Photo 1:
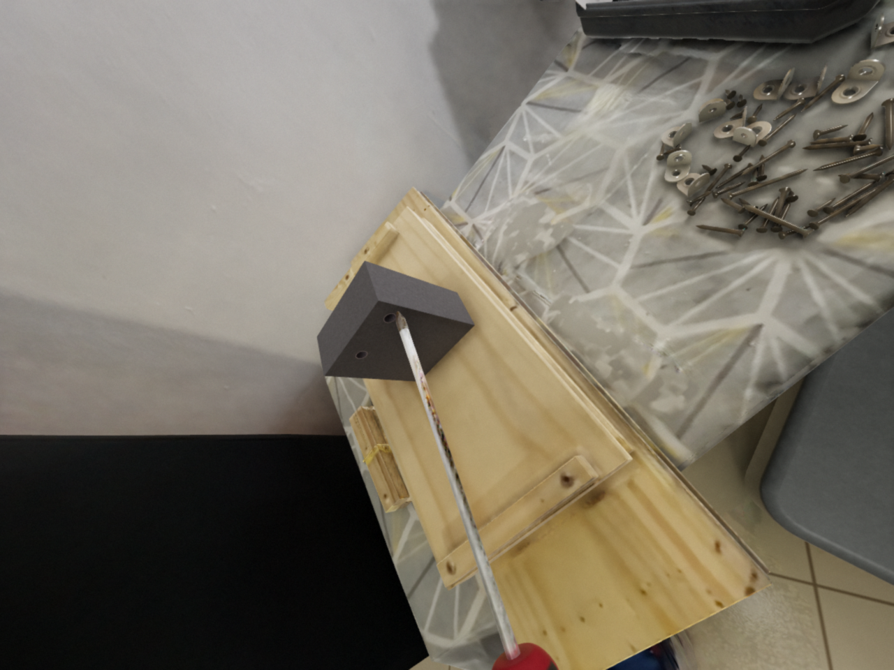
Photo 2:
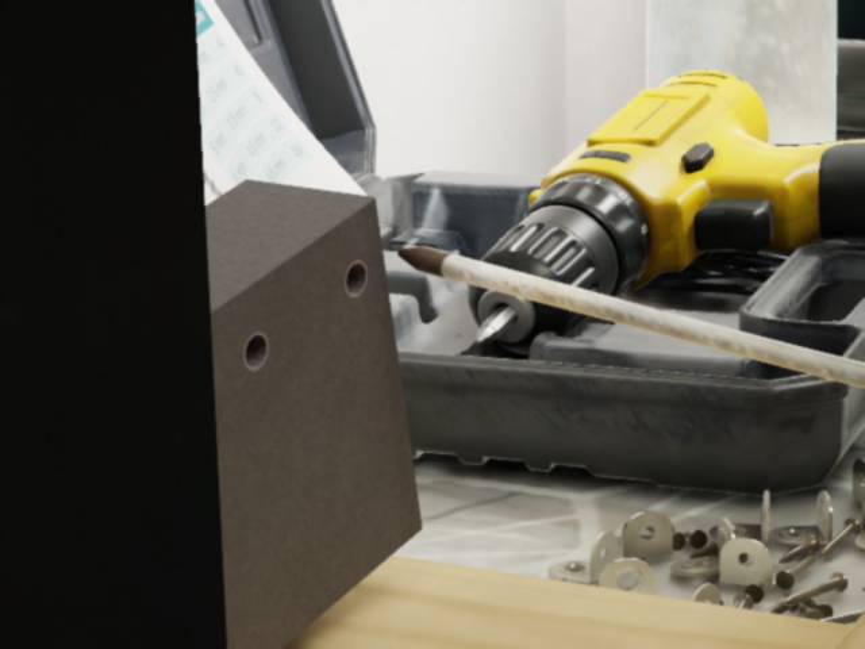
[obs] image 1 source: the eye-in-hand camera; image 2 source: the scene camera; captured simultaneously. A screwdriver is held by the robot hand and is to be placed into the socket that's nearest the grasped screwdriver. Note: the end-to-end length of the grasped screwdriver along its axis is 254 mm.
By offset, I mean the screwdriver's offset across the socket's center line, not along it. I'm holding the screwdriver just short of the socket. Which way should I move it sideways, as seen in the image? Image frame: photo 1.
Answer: Left.

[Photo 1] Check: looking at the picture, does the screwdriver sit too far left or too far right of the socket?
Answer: Too far right

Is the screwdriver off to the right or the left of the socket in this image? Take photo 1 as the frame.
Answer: The right

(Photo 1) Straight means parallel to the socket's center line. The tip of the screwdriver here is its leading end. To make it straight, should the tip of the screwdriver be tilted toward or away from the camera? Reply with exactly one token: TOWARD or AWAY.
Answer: AWAY

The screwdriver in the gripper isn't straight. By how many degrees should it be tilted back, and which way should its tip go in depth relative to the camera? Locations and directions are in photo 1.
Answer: 5°, tip away from the camera

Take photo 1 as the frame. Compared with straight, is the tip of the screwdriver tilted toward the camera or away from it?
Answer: The tip is tilted 5° toward the camera.

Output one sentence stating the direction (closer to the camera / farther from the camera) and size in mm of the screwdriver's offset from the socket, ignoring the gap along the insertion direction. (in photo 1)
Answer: The screwdriver is 8 mm closer to the camera.

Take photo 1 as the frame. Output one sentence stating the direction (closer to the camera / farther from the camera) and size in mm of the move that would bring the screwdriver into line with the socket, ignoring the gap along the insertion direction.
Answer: Move it 8 mm farther from the camera.
